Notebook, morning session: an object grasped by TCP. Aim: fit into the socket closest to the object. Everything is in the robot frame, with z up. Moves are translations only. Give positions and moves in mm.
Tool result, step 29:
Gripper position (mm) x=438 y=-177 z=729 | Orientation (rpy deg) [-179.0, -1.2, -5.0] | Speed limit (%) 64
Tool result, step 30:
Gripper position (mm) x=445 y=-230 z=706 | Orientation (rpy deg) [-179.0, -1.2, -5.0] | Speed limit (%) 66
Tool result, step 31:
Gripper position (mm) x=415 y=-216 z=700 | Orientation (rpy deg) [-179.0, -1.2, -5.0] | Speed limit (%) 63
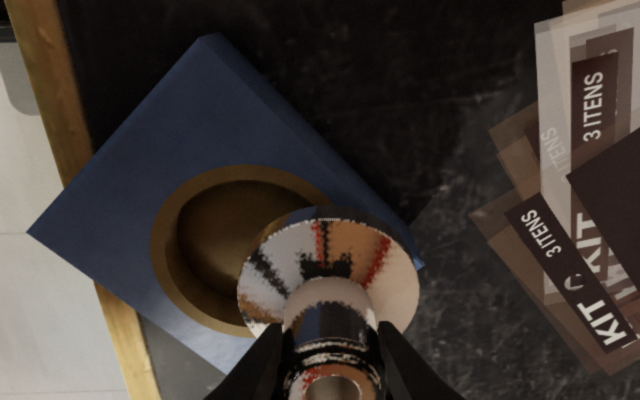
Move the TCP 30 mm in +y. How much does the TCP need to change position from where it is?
x=0 y=30 z=0

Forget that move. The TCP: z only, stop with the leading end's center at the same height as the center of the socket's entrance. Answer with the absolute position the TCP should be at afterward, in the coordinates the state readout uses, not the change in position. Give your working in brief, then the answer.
Now at x=415 y=-216 z=700
Move by x=0 y=0 z=-18
x: 415 + 0 = 415
y: -216 + 0 = -216
z: 700 - 18 = 682
Answer: x=415 y=-216 z=682
